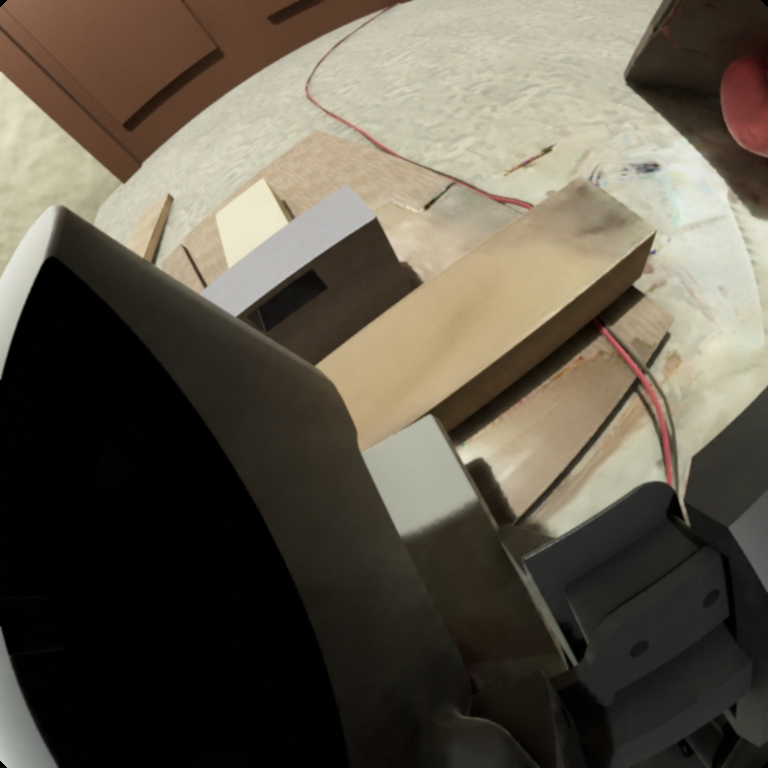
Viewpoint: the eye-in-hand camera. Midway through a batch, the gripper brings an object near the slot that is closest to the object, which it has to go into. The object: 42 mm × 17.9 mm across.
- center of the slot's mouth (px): [287, 301]
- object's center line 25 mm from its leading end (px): [417, 503]
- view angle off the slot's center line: 44.1 degrees
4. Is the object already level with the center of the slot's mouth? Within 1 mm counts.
no
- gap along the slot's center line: 97.1 mm
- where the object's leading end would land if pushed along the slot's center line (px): [301, 280]
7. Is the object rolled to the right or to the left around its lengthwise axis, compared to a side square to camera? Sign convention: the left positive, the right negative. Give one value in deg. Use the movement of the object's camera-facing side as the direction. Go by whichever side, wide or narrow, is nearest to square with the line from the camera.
13.1
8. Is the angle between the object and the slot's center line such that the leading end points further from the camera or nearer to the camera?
nearer
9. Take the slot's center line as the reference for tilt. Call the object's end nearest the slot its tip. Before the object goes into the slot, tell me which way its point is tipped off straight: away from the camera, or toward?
Toward
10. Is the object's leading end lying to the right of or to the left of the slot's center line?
right
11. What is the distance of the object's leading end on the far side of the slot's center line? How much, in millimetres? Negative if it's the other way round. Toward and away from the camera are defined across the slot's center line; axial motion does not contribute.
-9.5
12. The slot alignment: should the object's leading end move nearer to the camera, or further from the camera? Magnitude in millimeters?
9.5 mm further
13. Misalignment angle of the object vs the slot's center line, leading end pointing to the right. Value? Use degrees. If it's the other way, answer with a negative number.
-0.2
